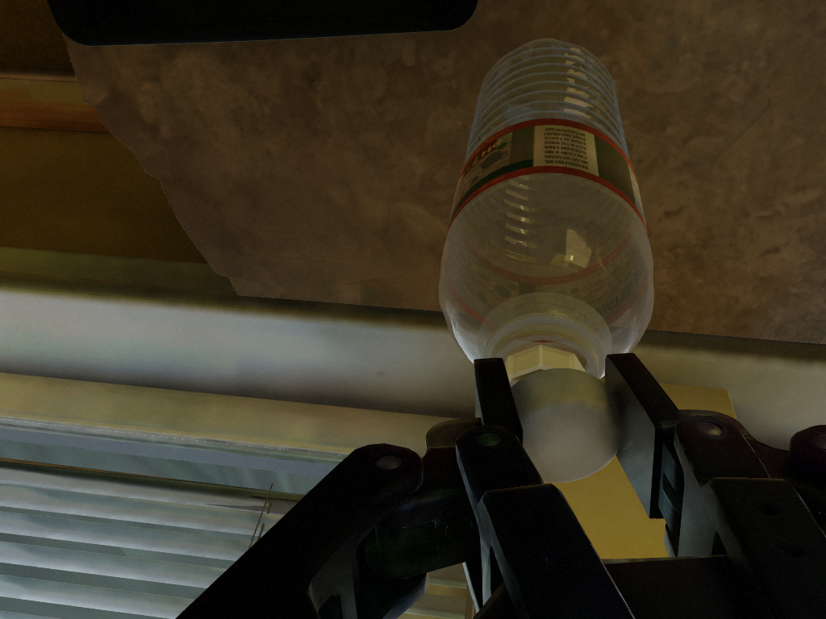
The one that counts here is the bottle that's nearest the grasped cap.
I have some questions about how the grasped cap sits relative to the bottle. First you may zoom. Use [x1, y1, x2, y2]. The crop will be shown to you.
[440, 270, 660, 490]
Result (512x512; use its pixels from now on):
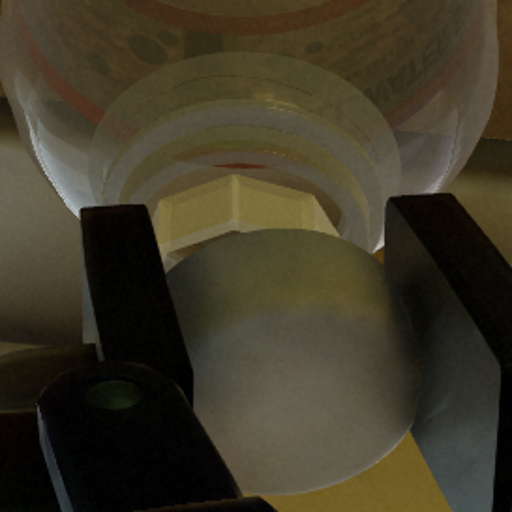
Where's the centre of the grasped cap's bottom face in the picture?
(268, 333)
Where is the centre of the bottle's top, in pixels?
(240, 298)
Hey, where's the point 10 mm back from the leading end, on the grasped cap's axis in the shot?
(285, 400)
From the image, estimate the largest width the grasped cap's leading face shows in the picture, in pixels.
273
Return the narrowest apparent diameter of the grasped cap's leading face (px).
201
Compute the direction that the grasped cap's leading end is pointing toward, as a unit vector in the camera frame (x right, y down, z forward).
[0.00, -0.54, 0.84]
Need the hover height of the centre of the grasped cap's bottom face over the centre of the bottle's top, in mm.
5
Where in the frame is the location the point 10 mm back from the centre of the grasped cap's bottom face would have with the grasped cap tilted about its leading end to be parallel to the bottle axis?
(269, 406)
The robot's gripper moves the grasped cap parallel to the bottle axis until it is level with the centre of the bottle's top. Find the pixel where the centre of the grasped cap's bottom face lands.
(268, 295)
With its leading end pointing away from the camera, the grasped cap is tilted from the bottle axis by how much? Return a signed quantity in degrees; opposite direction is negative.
5
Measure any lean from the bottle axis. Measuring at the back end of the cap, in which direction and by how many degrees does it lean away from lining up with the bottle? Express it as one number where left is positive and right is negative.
-9°
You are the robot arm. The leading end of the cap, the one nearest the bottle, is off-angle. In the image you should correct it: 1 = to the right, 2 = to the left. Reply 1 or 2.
1
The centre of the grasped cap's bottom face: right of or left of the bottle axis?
Right
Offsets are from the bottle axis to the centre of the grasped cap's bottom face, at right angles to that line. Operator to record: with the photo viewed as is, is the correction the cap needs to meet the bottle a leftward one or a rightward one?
Leftward
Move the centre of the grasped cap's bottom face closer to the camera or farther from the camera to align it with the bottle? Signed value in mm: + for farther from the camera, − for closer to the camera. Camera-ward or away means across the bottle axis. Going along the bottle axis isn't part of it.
1
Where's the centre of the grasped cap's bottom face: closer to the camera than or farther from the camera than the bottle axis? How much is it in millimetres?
1 mm closer
